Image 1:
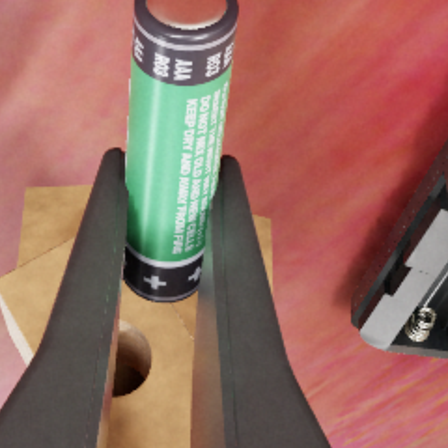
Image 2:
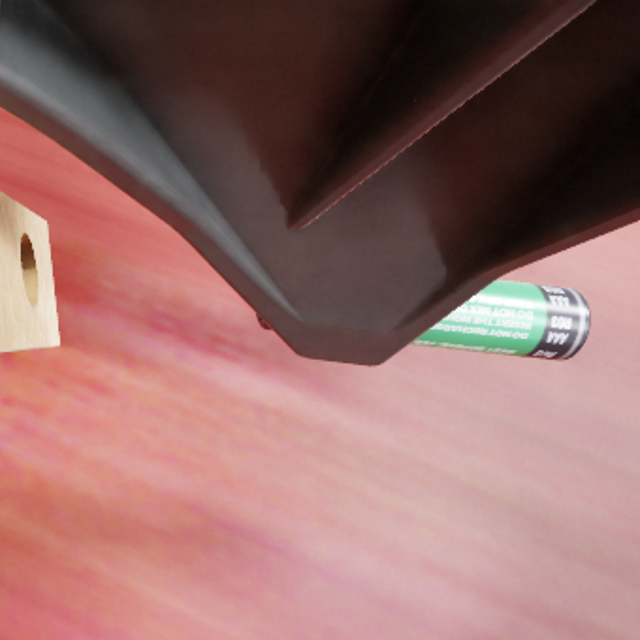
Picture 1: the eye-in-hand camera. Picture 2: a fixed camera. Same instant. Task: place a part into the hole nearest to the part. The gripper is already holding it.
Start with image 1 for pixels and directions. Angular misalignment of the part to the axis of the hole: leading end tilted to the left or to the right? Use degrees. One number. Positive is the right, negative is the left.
-2
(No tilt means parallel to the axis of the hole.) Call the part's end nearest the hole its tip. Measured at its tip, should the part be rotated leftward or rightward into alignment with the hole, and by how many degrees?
Rightward, 2°
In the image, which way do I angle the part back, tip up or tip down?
Tip up
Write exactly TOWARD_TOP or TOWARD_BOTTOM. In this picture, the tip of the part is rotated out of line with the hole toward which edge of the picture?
TOWARD_BOTTOM
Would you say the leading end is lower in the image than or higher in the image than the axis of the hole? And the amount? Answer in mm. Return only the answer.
2.5 mm higher
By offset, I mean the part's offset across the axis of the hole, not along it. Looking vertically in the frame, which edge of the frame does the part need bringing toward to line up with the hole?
The bottom edge
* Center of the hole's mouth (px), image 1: (113, 357)
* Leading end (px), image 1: (162, 276)
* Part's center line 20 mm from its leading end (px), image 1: (172, 166)
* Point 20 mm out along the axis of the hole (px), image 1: (111, 320)
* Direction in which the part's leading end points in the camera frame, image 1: [-0.02, 0.71, 0.70]
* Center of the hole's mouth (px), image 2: (29, 270)
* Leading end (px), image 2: (258, 291)
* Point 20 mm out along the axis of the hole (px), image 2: (169, 253)
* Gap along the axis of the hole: 31.2 mm
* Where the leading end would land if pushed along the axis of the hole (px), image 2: (33, 316)
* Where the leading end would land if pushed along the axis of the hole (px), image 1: (157, 340)
